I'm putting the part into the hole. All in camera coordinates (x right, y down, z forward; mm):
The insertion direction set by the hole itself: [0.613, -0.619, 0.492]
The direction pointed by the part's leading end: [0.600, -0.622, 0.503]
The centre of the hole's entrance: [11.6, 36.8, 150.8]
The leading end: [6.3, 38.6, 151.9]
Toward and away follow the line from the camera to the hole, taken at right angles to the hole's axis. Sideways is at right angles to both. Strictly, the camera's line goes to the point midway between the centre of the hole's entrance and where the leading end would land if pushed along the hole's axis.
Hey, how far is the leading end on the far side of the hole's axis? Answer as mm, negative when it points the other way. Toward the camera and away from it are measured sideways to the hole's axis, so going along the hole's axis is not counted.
+2.8

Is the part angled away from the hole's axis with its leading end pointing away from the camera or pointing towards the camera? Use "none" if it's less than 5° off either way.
none

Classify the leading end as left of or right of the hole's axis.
left

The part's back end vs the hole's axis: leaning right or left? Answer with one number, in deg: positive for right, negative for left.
+1
